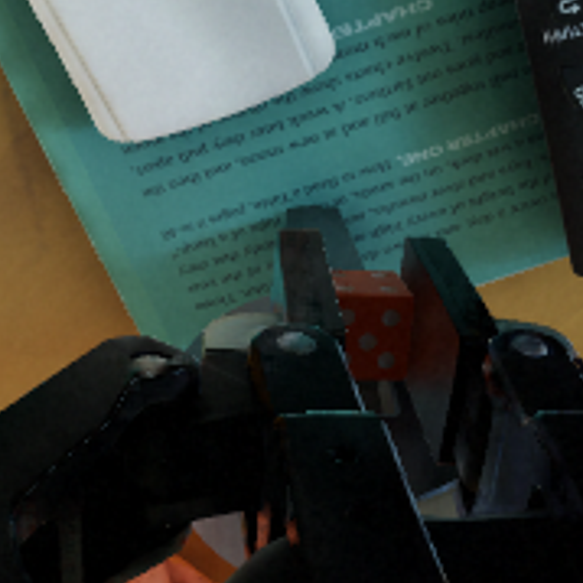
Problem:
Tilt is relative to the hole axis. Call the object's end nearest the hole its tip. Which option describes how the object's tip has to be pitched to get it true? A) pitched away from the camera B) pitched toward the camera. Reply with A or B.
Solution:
A

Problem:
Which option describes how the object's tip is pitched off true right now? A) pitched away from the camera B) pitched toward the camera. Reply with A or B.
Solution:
B

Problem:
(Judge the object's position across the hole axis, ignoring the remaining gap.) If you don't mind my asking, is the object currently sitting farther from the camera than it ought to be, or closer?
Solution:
farther

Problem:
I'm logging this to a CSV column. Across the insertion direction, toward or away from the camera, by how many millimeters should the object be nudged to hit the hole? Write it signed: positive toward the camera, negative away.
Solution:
2

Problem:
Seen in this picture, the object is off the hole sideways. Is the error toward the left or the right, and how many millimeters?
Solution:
Toward the right, 2 mm
